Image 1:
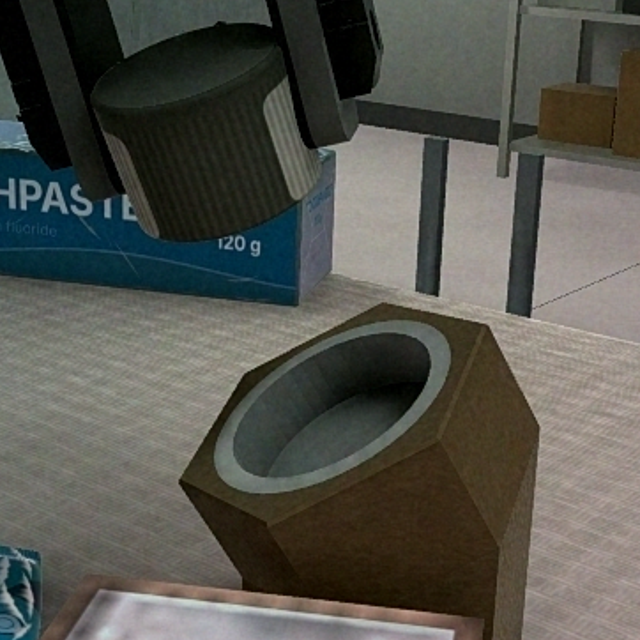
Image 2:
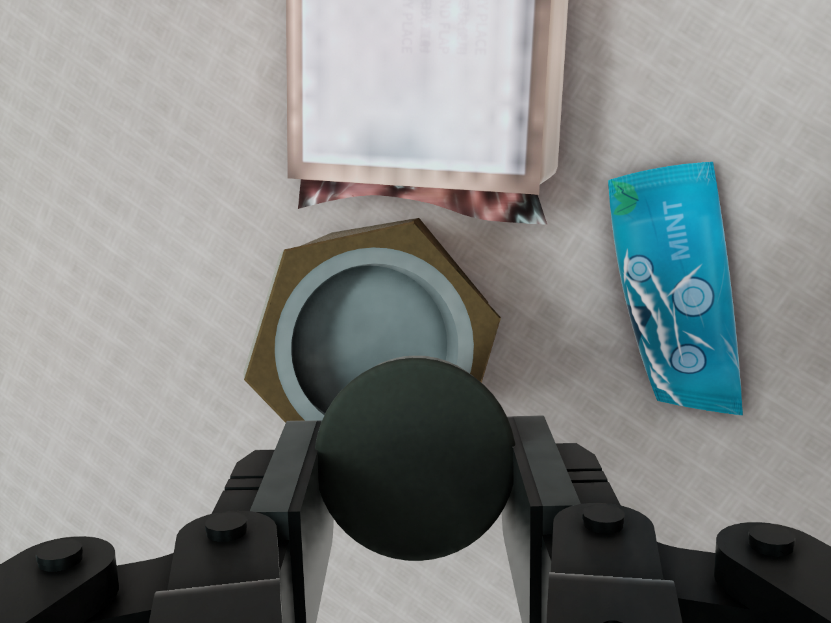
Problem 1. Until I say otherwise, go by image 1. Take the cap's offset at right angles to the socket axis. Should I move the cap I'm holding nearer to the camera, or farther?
I should move it nearer.
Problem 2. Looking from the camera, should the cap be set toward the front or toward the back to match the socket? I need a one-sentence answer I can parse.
It should be set toward the front.
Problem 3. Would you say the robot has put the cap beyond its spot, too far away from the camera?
Yes
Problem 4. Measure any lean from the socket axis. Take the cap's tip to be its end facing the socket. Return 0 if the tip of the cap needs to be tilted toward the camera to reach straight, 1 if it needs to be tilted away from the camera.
0
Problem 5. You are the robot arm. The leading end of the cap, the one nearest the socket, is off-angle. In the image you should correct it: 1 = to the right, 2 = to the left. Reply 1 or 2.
1
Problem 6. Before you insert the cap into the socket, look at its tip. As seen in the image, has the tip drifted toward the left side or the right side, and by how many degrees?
The left side, 10 degrees
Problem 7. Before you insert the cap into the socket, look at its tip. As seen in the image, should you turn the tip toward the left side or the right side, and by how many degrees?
The right side, 10 degrees
